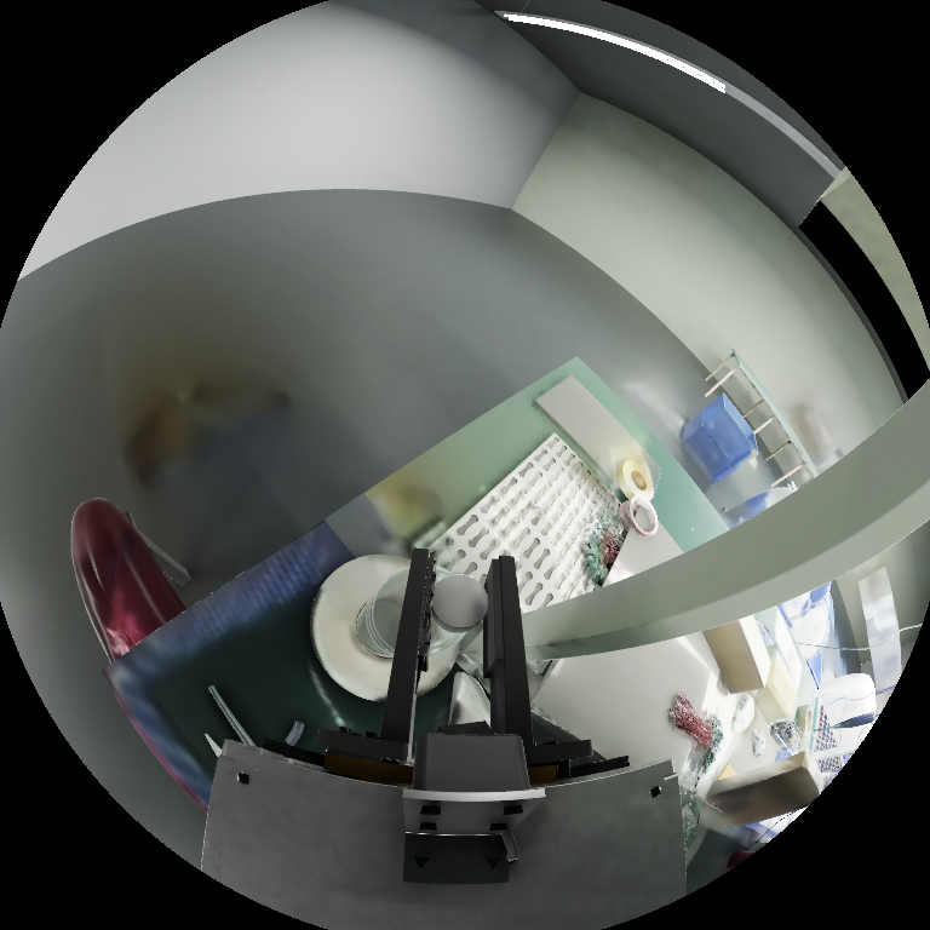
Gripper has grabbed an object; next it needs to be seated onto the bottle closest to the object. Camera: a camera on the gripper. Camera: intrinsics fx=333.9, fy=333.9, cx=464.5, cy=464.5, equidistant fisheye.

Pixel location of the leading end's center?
x=457, y=607

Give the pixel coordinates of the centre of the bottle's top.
x=458, y=593

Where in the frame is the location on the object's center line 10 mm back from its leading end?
x=459, y=602

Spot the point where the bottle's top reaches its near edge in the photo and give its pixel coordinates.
x=439, y=601

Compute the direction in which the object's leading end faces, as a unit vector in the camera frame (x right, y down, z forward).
[-0.11, 0.60, 0.79]

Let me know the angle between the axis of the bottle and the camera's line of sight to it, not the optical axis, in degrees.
25°

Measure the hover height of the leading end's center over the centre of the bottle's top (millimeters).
7.2 mm

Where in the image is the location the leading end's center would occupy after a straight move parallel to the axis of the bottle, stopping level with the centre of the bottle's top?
x=451, y=609

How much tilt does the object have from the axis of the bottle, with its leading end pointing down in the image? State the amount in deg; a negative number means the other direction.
10

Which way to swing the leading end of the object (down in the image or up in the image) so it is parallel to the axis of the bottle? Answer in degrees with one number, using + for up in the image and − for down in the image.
10

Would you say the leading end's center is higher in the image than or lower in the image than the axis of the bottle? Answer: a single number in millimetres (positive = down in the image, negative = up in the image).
6.0

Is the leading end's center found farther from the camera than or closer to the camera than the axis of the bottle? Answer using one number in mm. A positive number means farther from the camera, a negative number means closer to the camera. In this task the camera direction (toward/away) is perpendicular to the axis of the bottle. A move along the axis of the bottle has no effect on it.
-7.0

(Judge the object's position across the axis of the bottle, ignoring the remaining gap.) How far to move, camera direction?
7.0 mm away from the camera.

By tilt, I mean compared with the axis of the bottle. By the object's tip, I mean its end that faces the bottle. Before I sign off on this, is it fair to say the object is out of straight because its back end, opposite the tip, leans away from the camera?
No

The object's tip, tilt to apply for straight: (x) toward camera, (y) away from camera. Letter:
x
